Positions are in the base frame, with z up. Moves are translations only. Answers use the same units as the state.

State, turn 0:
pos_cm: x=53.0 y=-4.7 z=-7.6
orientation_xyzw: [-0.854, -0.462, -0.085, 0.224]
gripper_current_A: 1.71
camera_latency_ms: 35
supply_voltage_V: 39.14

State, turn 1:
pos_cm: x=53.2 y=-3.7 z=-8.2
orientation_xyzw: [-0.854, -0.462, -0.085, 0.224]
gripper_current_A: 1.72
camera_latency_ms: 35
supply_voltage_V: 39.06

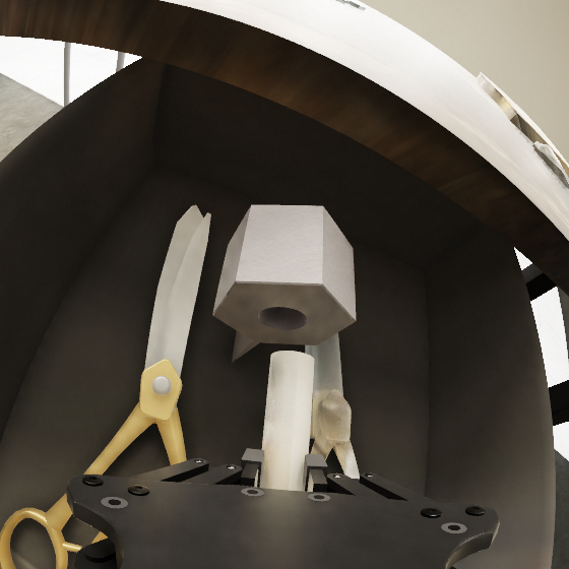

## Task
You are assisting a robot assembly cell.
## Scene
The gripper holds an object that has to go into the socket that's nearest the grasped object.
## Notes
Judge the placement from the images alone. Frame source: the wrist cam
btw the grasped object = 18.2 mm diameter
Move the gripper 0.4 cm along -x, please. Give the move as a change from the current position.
x=-0.4 y=0.0 z=0.0
